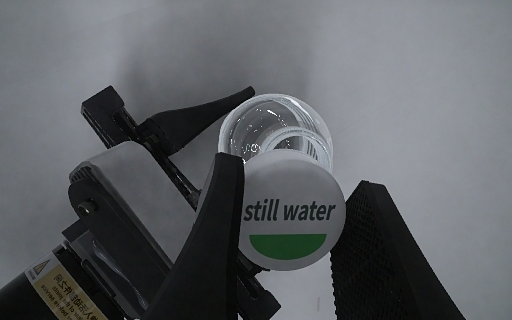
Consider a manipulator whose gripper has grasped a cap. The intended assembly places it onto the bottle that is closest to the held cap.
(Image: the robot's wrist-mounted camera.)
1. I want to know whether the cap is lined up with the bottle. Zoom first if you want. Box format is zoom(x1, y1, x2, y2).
zoom(130, 90, 360, 320)
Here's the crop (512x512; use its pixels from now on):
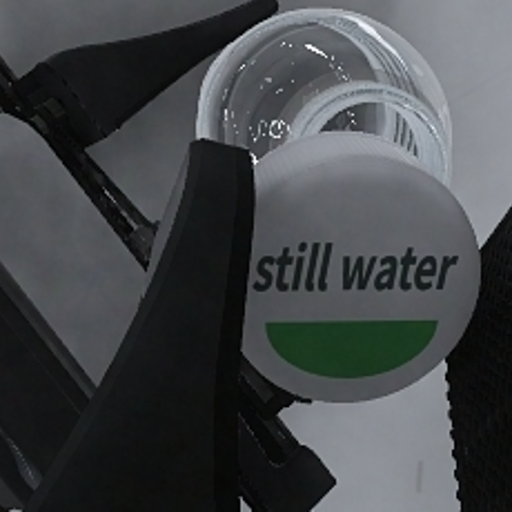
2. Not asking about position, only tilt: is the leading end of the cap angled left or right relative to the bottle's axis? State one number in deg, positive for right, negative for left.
-5
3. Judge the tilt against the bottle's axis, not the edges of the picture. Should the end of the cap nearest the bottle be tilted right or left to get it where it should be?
right
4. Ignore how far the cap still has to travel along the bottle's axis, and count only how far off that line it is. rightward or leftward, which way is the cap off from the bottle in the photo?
leftward
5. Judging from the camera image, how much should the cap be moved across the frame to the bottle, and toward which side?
10.7 mm toward the right
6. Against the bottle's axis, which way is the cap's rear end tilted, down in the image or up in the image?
Down
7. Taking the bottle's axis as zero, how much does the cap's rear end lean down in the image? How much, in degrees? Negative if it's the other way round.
9
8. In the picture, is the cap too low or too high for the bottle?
It's too low in the picture.
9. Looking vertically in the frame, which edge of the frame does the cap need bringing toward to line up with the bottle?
The top edge
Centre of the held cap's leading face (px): (334, 250)
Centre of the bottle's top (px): (374, 168)
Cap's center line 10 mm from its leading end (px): (352, 279)
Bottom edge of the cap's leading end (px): (330, 364)
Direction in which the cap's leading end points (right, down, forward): [-0.15, -0.25, 0.96]
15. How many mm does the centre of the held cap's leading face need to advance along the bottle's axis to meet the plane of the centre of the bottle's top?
Unclear from nearly end-on: probably 29 to 46 mm. A side view would help.
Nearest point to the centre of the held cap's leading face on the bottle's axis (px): (419, 199)
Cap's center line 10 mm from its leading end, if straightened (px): (345, 267)
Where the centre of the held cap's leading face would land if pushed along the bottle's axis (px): (308, 209)
